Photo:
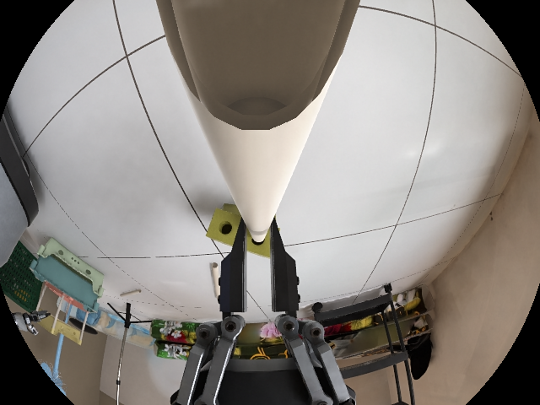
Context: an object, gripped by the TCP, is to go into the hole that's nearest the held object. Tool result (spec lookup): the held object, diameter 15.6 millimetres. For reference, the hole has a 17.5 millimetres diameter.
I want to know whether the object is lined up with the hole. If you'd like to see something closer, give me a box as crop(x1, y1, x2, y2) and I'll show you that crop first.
crop(200, 190, 300, 290)
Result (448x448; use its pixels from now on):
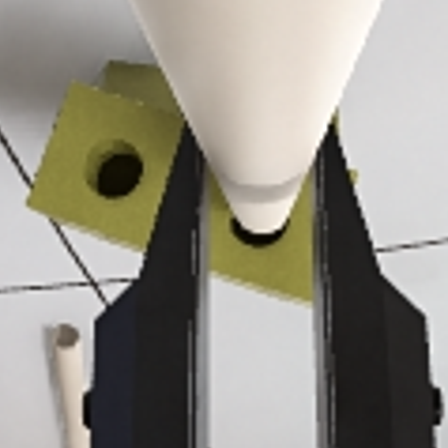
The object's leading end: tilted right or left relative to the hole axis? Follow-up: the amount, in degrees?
0°
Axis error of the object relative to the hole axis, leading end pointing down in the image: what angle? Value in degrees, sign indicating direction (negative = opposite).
-4
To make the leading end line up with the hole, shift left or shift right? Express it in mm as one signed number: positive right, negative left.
-0.9
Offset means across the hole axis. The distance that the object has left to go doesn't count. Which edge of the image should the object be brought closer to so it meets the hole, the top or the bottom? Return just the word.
bottom
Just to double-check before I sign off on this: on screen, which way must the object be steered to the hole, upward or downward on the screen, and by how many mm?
Downward, 2.7 mm
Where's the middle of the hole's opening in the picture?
(258, 216)
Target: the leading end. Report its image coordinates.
(261, 205)
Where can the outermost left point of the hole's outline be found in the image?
(227, 215)
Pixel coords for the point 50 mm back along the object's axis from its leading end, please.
(261, 189)
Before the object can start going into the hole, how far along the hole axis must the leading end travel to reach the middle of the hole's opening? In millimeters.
Unclear from nearly end-on: about 0 to 8 mm. A look from the side would settle it.
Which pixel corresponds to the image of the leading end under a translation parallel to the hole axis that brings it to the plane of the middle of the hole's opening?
(261, 207)
